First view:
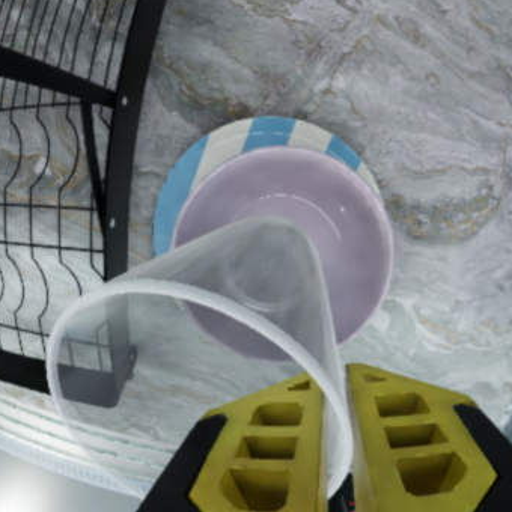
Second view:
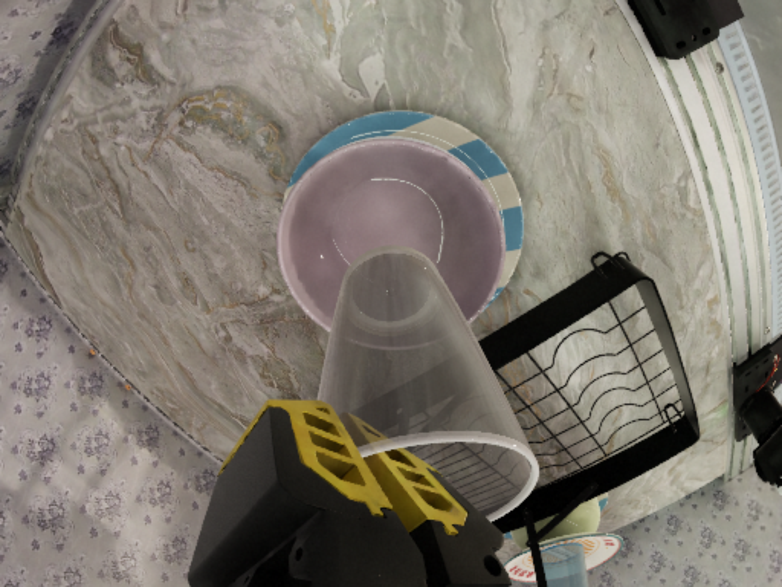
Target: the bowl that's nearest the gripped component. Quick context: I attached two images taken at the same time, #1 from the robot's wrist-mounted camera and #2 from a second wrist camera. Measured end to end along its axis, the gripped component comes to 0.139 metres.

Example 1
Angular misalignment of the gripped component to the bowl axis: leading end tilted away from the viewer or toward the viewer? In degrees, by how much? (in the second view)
toward, 3 degrees
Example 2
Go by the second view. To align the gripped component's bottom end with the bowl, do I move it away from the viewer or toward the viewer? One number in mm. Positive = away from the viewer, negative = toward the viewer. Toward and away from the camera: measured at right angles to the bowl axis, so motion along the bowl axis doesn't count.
-9.9
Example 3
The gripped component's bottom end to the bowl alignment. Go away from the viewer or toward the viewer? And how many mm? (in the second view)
toward, 9.9 mm
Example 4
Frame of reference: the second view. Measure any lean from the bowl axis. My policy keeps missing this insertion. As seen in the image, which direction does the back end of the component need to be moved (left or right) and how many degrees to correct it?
Left, 9 degrees
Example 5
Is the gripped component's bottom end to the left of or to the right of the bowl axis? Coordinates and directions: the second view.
right
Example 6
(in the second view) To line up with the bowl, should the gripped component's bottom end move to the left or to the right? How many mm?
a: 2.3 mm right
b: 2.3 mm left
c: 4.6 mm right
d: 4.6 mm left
d
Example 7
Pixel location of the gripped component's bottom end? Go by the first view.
(268, 264)
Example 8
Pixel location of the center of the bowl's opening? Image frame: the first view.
(283, 263)
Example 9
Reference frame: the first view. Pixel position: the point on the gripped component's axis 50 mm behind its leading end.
(250, 298)
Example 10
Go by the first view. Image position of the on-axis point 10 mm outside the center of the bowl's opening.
(283, 268)
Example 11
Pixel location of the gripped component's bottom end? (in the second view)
(391, 288)
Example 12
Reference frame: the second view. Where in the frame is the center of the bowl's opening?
(388, 258)
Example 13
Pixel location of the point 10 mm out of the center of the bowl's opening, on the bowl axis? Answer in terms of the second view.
(387, 264)
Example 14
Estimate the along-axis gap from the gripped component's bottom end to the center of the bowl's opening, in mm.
22.2 mm
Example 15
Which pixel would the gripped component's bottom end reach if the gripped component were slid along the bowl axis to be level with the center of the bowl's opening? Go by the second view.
(393, 272)
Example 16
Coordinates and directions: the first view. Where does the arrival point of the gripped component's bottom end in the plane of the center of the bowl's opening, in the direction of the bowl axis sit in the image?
(269, 255)
